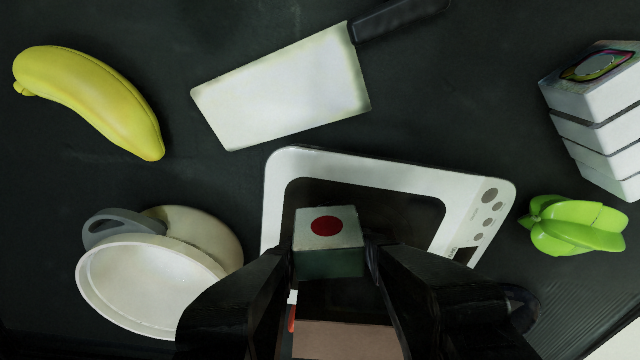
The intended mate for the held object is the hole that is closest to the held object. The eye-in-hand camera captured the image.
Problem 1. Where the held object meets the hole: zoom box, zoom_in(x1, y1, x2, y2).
zoom_in(170, 90, 440, 360)
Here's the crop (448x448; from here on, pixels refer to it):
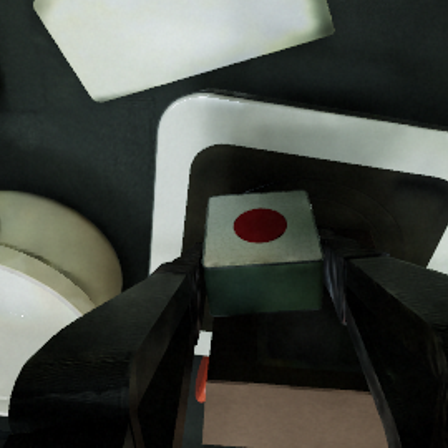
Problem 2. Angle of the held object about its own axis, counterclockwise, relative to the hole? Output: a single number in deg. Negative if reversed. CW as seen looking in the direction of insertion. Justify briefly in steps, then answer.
Across its leading end, its midline runs from [211, 275] to [314, 268]
Matched to the hole, that would run from [211, 273] to [314, 270]
So it's rolled about 3° counterclockwise
Answer: 3
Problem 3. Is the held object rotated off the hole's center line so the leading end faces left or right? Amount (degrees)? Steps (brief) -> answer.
Leading end at [263, 271]
20 mm back along its center line: [260, 228]
If it were straight, that would be at [269, 229]
The difference has a component of 8.7 px left
At about 2.93 px/mm, that's 8.7 / 2.93 = 3.0 mm
Its tail end leans asin(3.0 / 20) = 9° that way, so its leading end points right
Answer: 9° right
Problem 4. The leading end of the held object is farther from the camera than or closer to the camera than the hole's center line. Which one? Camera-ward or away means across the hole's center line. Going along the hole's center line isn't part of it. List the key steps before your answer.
Leading end at [263, 271], hole at [319, 310]
Gap along the axis ≈ 4.3 mm
Pushed straight in, it lands at [261, 280]
Its miss has a component of 16.1 px farther from the camera
Scale that way ≈ 2.16 px/mm
Offset = 16.1 / 2.16 = 7.5 mm
Answer: farther
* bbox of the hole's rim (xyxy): [264, 265, 388, 367]
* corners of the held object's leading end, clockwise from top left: [214, 240], [306, 233], [324, 310], [208, 318]
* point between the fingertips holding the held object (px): [260, 245]
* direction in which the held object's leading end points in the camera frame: [0.06, 0.87, 0.48]
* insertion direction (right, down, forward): [-0.09, 0.86, 0.49]
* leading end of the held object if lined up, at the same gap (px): [321, 302]
